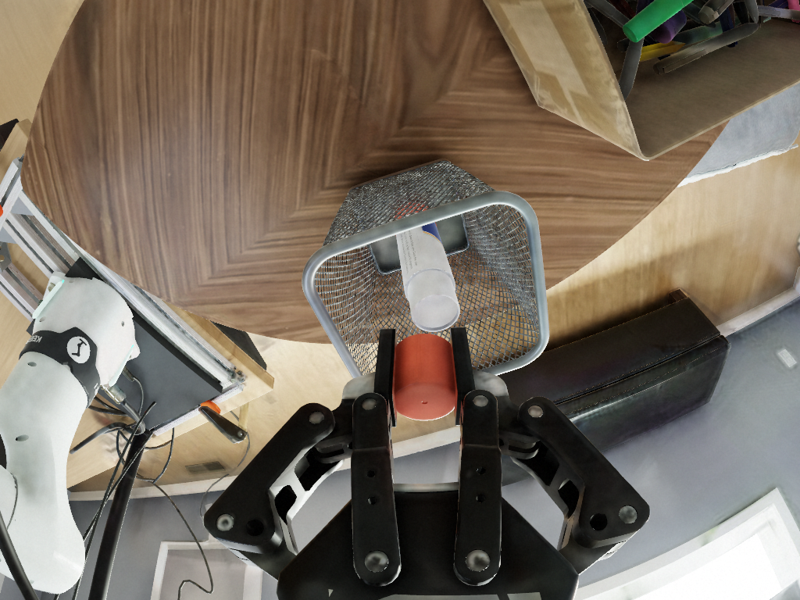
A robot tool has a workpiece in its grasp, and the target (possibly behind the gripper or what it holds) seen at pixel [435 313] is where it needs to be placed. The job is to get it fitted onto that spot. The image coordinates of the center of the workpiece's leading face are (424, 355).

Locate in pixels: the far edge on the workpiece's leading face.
(428, 375)
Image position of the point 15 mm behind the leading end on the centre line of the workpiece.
(424, 381)
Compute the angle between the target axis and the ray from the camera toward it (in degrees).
41.2
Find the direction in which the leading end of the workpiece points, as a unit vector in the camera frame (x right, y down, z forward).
[0.03, -0.62, 0.79]
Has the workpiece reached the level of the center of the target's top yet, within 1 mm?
No
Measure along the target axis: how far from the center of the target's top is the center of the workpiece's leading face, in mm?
20.4 mm
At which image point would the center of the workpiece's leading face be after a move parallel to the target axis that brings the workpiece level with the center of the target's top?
(418, 324)
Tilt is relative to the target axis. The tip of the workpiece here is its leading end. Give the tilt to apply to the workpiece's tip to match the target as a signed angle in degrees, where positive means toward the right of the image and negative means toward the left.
-6.5°
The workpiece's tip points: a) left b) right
b
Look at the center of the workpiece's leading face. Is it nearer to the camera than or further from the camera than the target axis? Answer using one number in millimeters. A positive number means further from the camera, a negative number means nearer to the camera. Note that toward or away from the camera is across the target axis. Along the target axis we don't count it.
4.5
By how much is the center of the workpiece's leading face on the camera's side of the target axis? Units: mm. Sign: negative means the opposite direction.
-4.5
